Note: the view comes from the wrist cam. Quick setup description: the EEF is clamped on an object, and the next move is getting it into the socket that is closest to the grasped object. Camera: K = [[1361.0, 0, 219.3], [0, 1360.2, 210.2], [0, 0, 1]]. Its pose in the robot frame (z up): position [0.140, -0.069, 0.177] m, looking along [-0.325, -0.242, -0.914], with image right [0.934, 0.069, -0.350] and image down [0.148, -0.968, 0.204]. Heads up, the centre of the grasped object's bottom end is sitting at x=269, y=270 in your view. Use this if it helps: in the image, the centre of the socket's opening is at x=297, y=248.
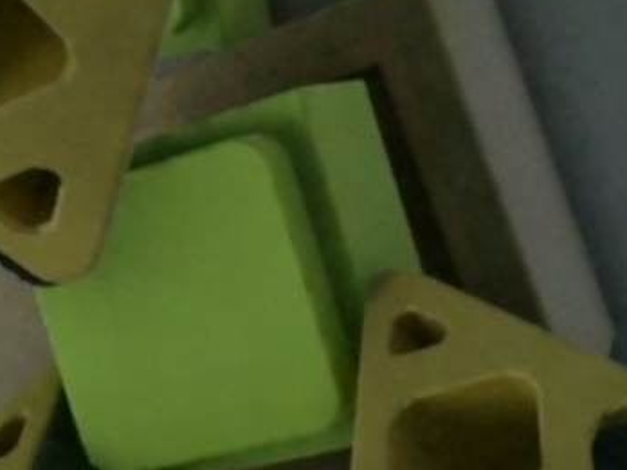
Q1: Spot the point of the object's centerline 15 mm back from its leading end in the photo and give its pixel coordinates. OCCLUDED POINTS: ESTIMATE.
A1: x=212, y=296

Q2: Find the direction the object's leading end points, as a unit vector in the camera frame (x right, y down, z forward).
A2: [0.40, -0.13, 0.91]

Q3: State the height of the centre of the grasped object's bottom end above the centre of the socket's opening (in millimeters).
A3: 10

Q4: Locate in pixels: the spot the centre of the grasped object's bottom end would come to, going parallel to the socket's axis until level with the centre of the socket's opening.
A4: x=298, y=248

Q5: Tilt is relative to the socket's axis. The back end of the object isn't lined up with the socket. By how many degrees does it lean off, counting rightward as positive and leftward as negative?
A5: -3°

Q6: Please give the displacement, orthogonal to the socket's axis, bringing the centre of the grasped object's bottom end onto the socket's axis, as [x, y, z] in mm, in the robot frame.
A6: [-0.1, -0.1, 0.0]

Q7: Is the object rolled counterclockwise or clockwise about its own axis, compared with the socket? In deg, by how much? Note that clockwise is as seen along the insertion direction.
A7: 2° clockwise

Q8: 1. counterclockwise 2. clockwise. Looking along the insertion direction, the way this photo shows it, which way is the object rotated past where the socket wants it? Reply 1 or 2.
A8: 2

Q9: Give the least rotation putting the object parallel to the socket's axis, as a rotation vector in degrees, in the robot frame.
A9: [4, 3, 0]

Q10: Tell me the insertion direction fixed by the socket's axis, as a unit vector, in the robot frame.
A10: [0.00, 0.00, -1.00]

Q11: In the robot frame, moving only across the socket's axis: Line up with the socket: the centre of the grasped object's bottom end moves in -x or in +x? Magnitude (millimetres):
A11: 0 mm

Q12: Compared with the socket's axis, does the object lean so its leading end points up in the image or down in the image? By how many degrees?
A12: 4° down
